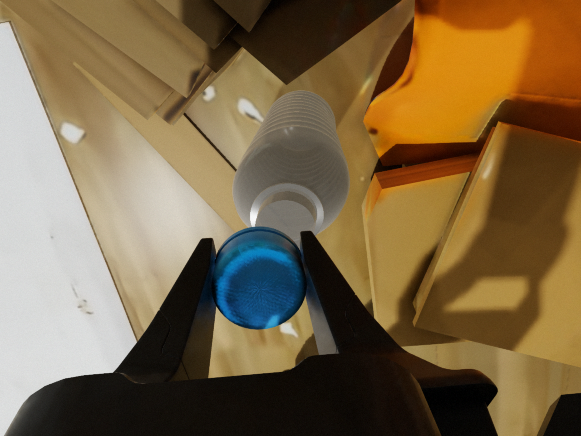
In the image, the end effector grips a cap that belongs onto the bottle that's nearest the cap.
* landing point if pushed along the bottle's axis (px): (265, 220)
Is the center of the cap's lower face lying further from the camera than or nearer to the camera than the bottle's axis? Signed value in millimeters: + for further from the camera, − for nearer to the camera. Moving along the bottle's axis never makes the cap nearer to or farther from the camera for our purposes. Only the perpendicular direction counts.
-2.6
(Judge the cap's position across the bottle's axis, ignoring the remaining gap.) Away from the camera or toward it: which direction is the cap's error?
Toward the camera.
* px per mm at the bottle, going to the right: 2.3
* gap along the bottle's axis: 38.9 mm
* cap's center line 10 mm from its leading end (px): (259, 281)
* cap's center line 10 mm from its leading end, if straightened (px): (257, 285)
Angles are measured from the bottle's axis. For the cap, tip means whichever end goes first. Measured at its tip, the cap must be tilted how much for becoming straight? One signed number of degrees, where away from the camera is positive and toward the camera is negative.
-9.3°
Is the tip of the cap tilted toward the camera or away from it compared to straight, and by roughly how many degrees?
Away from the camera, 9.3°
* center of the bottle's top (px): (285, 227)
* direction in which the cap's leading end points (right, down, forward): [-0.08, -0.29, 0.95]
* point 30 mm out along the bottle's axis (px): (283, 263)
